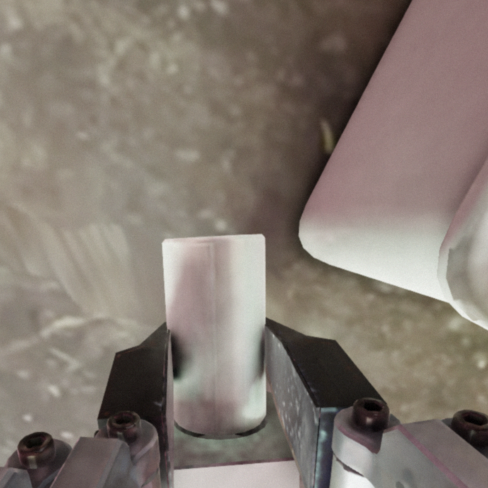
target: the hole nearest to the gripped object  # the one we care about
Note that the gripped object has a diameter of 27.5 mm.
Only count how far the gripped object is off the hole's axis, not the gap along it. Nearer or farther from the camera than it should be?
nearer
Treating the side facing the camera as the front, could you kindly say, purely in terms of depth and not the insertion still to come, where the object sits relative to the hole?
In front of it
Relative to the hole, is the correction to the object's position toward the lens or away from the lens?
Away from the lens
